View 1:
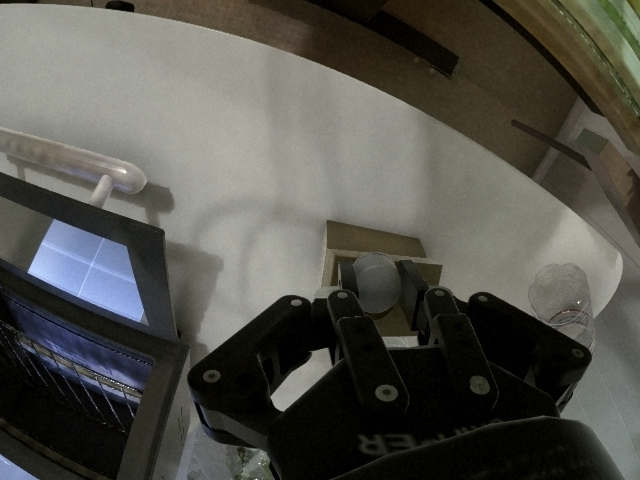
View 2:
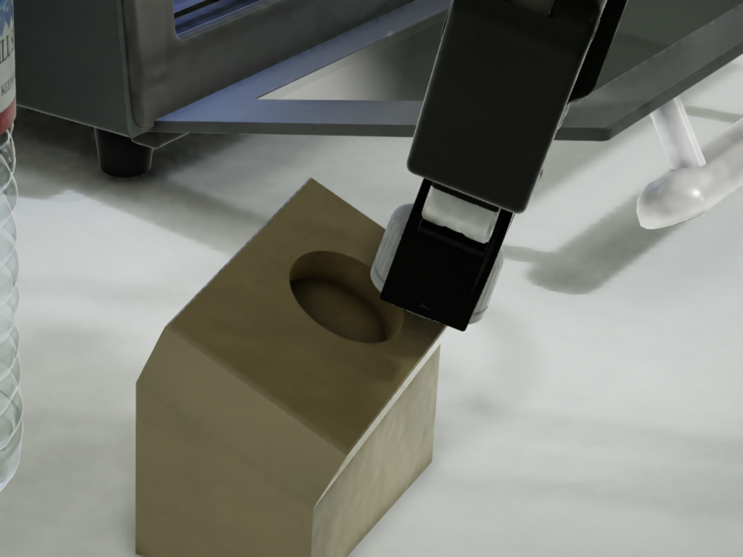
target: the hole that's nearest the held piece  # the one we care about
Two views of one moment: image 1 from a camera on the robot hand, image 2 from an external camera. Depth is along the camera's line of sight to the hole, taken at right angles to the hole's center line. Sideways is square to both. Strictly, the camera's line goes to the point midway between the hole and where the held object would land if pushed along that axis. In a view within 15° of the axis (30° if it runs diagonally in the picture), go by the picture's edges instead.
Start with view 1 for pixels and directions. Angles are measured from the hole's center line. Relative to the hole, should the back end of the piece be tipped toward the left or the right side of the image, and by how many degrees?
Toward the right side, 13 degrees
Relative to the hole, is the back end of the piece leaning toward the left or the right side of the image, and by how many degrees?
Toward the left side, 13 degrees
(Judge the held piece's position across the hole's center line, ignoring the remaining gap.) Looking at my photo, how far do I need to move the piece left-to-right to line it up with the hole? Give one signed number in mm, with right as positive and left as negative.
+6.3 mm
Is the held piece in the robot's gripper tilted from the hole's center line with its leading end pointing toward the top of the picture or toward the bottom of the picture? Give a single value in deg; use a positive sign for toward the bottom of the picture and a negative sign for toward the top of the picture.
-9
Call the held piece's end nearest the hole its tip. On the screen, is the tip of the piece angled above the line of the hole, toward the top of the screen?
Yes
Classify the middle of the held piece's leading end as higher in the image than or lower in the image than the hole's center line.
higher
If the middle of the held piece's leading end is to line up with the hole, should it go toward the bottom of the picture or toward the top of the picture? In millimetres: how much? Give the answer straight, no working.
down, 16.3 mm
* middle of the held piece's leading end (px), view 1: [373, 276]
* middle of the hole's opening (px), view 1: [376, 297]
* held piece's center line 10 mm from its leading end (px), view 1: [375, 284]
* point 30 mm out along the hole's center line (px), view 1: [397, 316]
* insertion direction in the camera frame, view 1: [-0.20, -0.16, 0.97]
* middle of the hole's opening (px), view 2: [346, 296]
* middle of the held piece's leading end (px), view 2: [428, 291]
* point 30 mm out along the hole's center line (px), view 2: [397, 211]
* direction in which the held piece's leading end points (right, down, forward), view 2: [-0.31, 0.83, 0.46]
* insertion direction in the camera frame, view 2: [-0.39, 0.66, 0.64]
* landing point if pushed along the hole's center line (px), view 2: [413, 314]
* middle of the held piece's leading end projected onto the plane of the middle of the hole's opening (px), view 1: [367, 272]
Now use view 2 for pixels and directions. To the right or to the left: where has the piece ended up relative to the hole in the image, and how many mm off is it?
To the right, 16.0 mm
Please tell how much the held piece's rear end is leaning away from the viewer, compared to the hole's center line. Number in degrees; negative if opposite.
12
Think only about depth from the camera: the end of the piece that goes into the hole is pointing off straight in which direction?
Toward the camera
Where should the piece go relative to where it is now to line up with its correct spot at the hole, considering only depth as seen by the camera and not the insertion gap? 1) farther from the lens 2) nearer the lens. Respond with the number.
2
